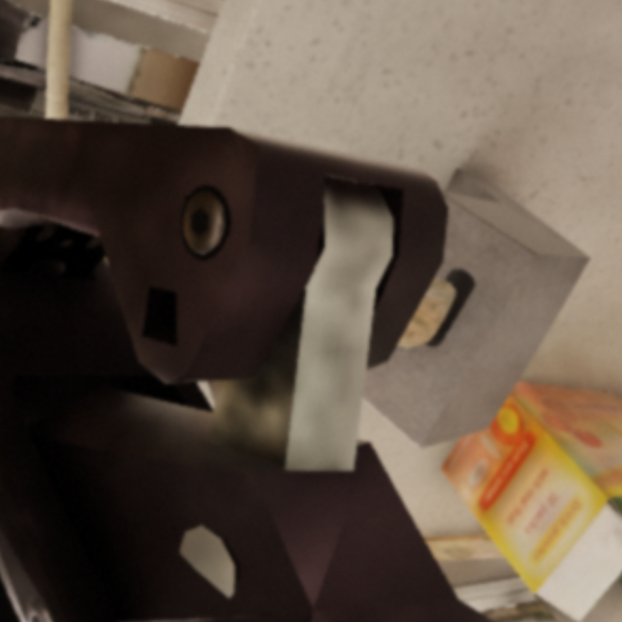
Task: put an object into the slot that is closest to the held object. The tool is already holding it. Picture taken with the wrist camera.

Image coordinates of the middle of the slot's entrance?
[445, 308]

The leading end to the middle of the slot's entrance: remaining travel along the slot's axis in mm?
14.7 mm

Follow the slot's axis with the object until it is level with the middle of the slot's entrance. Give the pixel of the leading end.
[463, 313]

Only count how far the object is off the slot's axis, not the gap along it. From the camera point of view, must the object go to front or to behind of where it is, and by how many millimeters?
To behind, 7.5 mm

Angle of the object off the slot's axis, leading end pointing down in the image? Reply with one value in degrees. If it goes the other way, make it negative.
4

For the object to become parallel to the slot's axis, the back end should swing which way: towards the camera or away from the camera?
Towards
